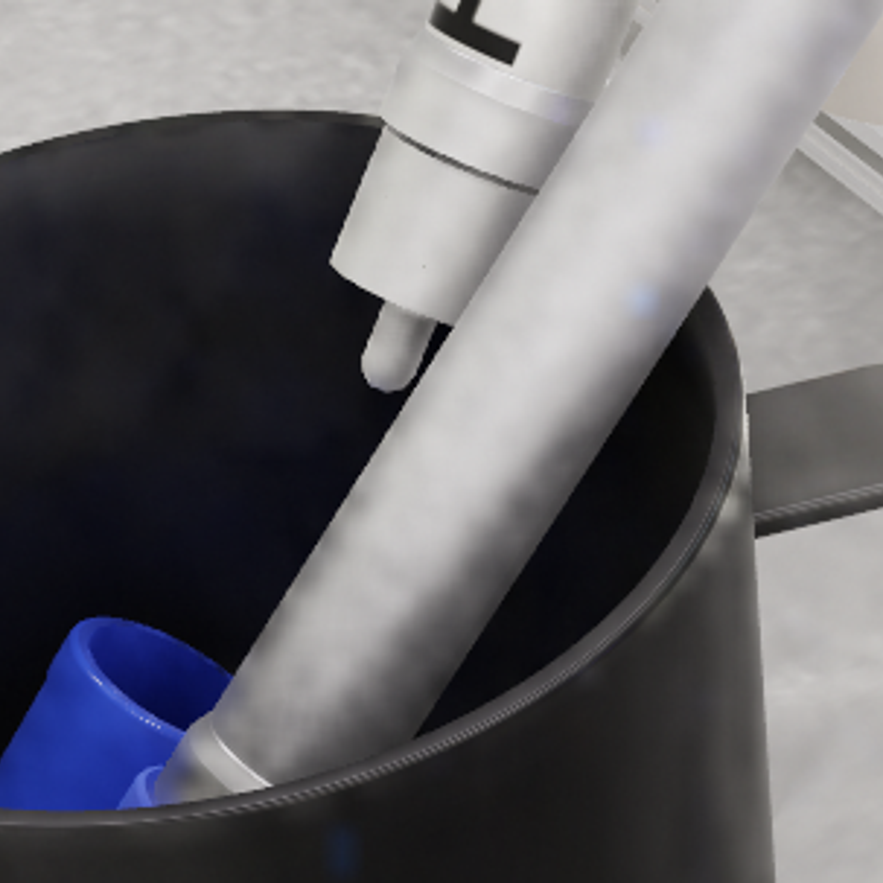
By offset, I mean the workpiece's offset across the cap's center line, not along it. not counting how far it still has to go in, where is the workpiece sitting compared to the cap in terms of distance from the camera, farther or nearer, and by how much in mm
nearer, 7.5 mm
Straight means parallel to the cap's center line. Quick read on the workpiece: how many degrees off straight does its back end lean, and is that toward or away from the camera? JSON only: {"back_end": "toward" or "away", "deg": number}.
{"back_end": "away", "deg": 7}
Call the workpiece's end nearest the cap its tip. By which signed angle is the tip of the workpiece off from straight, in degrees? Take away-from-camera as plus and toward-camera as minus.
-7°
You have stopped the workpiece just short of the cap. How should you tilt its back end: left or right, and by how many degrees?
Right, 9°
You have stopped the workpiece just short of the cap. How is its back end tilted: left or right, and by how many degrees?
Left, 9°
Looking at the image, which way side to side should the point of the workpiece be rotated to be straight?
Left
